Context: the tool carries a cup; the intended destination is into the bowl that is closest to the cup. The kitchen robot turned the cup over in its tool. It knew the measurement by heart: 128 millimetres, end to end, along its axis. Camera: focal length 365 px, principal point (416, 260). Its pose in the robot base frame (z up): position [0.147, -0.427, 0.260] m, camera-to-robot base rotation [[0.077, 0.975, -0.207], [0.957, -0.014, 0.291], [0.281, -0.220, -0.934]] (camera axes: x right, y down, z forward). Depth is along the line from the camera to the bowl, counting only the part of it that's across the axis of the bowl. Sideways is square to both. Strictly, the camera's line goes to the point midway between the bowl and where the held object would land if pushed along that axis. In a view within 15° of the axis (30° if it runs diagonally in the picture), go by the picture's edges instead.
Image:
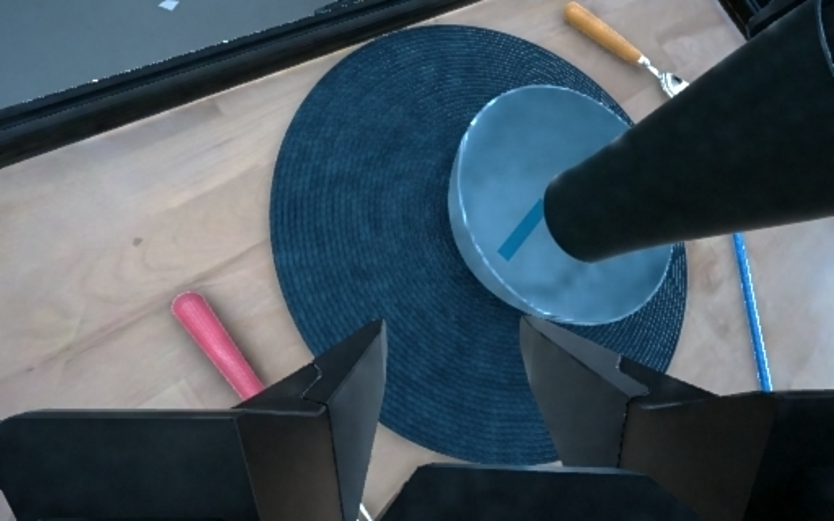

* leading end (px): (578, 217)
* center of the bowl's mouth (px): (574, 196)
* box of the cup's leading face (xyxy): [541, 174, 611, 263]
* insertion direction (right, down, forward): [-0.28, 0.22, 0.93]
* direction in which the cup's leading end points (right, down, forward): [-0.40, 0.23, 0.89]
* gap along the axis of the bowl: 4.6 mm
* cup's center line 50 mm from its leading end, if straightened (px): (645, 185)
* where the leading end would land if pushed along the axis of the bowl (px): (573, 220)
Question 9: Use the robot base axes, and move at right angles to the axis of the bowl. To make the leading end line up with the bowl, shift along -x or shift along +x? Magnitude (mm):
-x, 16.7 mm
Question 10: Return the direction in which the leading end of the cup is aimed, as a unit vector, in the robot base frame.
[0.01, -0.12, -0.99]
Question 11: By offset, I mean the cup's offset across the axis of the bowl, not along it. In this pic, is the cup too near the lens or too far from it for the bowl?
Too near
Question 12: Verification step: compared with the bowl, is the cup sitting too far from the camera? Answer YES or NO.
NO
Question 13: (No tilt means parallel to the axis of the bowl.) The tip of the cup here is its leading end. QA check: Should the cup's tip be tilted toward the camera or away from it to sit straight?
The tip should be tilted 7° away from the camera.
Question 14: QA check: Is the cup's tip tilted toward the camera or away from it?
The tip is tilted 7° toward the camera.
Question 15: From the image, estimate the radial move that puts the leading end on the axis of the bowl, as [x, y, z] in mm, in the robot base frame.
[-16.7, 4.7, 0.0]
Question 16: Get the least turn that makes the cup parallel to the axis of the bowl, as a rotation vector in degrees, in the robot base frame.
[7, 1, 0]
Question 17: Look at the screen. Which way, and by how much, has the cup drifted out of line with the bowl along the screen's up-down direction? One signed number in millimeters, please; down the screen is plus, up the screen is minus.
+13.4 mm
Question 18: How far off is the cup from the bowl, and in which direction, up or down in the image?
13.4 mm down
